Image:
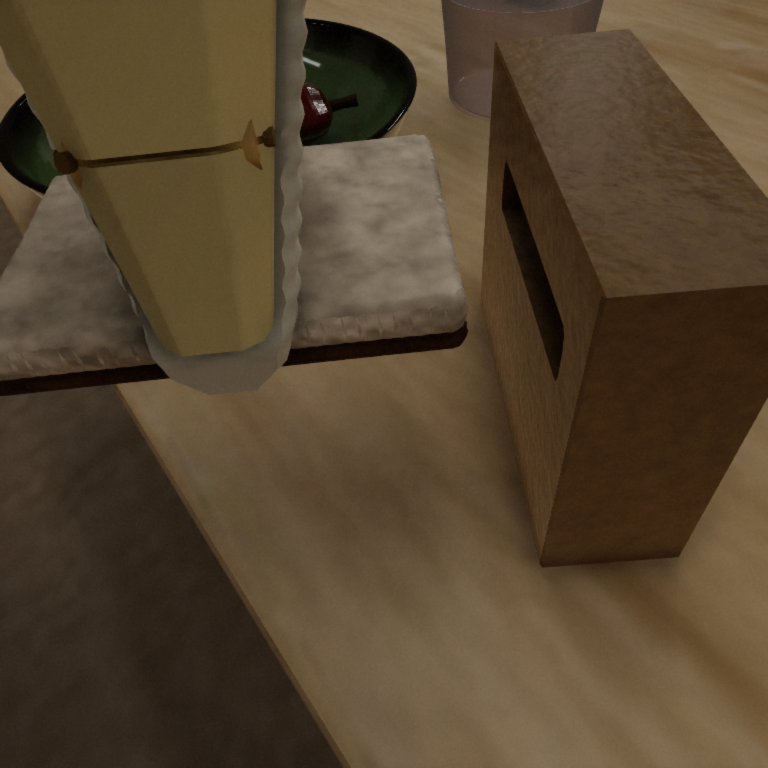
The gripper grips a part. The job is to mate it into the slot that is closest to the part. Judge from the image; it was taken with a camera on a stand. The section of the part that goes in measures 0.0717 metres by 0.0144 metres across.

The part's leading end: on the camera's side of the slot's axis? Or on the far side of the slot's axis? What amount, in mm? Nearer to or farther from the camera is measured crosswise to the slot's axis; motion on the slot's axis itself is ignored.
9 mm to the camera's side
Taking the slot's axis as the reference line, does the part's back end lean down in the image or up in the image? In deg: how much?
1° down
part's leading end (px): [450, 226]
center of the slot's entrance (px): [527, 258]
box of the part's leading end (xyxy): [432, 133, 472, 344]
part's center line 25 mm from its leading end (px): [347, 238]
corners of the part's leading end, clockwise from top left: [432, 133], [472, 297], [471, 344], [433, 177]
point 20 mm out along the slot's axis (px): [450, 264]
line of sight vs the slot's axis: 78°
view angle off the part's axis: 84°
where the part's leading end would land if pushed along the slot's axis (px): [534, 219]
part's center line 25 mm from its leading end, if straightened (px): [347, 235]
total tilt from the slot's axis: 1°
